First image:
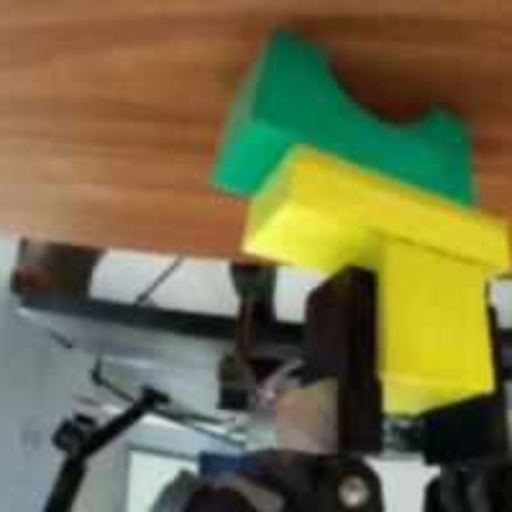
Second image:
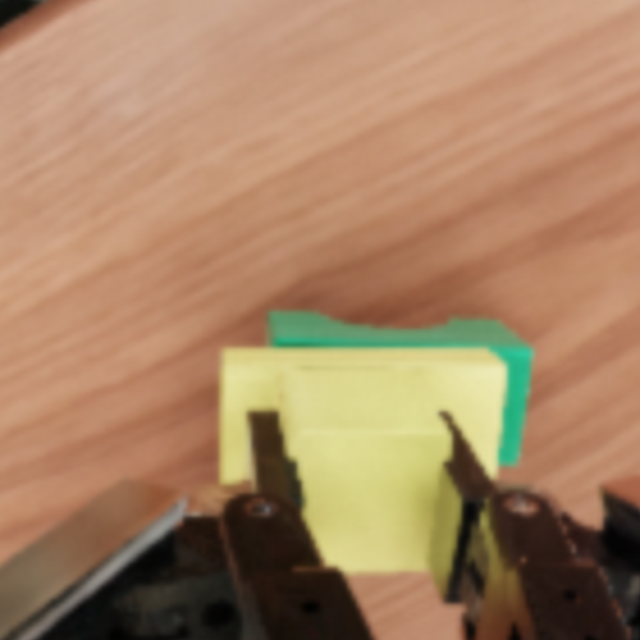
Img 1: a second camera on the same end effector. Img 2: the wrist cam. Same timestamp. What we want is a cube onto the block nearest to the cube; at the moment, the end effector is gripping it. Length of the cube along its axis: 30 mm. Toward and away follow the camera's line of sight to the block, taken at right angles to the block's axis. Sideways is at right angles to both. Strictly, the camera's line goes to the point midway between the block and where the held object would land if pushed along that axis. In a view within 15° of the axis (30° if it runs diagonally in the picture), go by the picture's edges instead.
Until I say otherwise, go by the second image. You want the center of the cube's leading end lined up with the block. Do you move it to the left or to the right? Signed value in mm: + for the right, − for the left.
+5.0
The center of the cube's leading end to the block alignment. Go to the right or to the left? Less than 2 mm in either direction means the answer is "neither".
Right
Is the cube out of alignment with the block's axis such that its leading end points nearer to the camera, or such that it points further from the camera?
Nearer
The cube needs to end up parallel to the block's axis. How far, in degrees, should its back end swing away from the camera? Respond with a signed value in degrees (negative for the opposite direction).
-5
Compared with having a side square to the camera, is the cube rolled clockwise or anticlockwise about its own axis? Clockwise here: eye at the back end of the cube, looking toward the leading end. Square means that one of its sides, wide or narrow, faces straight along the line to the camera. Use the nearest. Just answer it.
Clockwise
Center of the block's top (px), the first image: (380, 264)
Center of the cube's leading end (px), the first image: (399, 276)
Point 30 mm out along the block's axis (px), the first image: (378, 390)
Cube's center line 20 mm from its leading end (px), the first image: (401, 355)
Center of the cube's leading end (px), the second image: (340, 434)
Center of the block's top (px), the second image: (365, 431)
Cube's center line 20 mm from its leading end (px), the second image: (355, 479)
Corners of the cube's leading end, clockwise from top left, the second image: (273, 368), (415, 369), (401, 494), (267, 494)
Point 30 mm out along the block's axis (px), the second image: (389, 489)
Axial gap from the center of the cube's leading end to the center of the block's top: 1.9 mm
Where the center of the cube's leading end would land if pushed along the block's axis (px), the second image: (339, 430)
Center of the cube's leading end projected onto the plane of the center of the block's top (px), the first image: (399, 269)
